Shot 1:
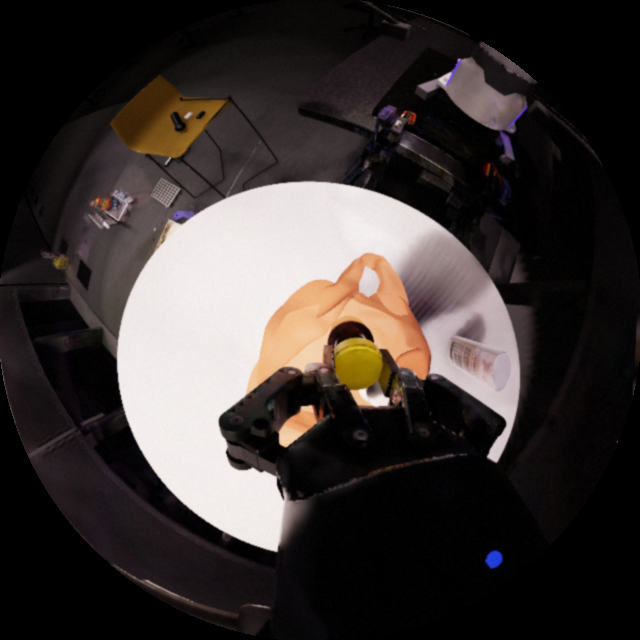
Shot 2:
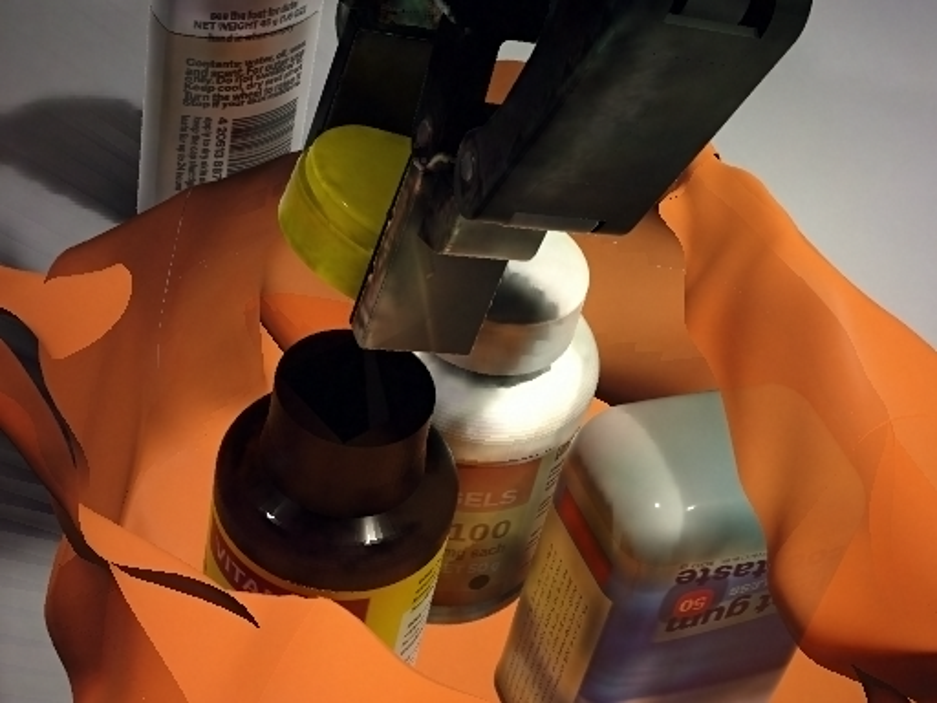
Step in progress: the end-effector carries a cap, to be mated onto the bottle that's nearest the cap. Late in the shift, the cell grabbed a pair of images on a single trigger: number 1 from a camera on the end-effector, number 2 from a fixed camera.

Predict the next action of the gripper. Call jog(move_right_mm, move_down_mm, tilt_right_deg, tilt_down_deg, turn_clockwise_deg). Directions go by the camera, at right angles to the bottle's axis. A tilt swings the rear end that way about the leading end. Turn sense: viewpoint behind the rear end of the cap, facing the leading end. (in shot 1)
jog(-0.7, 0.1, -3, -19, 0)
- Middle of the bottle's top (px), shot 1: (352, 350)
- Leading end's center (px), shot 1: (355, 360)
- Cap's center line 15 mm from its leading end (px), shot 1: (357, 371)
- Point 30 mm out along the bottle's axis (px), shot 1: (354, 358)
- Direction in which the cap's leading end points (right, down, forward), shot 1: [0.03, -0.41, 0.91]
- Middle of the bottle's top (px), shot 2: (355, 386)
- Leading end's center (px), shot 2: (379, 250)
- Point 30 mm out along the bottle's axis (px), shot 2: (377, 274)
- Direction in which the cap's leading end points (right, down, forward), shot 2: [-0.45, 0.74, 0.50]
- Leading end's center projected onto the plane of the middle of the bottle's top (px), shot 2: (354, 383)
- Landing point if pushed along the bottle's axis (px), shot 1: (352, 350)
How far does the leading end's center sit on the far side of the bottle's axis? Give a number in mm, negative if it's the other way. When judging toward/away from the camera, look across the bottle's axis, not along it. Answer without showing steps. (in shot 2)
+1
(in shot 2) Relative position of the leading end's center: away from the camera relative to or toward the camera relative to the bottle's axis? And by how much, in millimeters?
Away, 1 mm
